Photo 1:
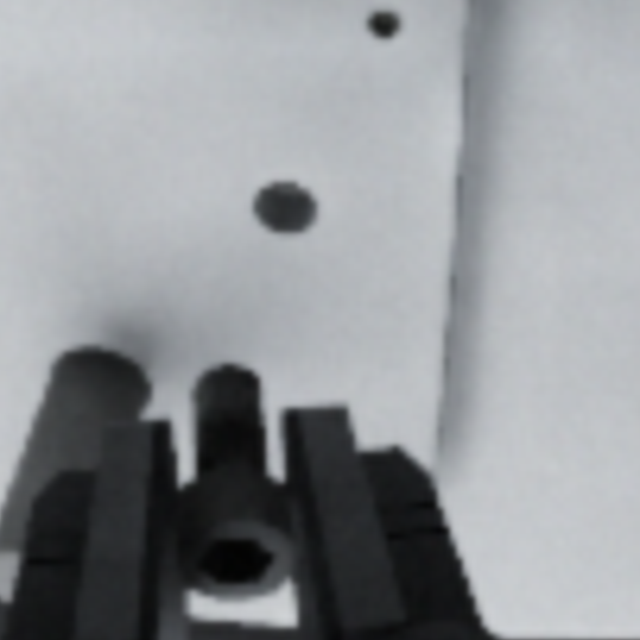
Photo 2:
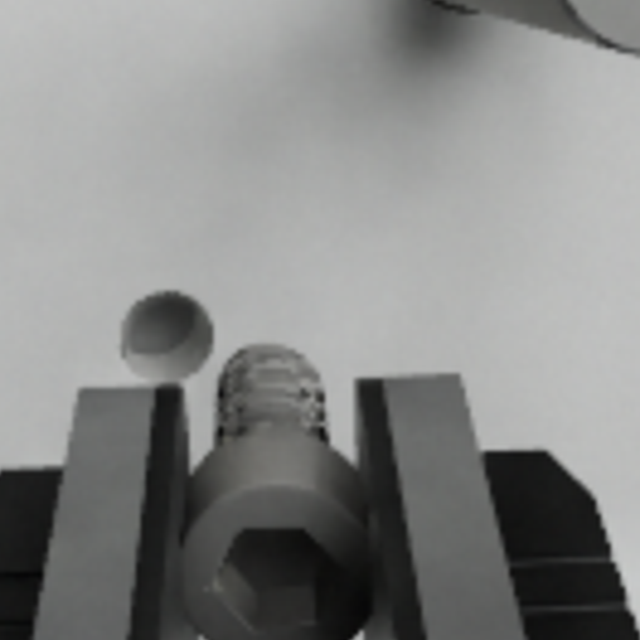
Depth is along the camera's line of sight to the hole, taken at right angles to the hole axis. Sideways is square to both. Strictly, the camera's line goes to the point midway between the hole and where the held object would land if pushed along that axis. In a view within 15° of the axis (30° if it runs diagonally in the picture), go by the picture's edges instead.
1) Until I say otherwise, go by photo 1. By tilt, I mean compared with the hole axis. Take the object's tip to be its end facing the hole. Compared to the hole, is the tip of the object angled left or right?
Left.
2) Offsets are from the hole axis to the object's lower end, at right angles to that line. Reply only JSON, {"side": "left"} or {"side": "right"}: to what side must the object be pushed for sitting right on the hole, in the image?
{"side": "right"}
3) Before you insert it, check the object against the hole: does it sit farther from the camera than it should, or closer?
Farther
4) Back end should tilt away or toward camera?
away
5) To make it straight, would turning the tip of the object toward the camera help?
Yes
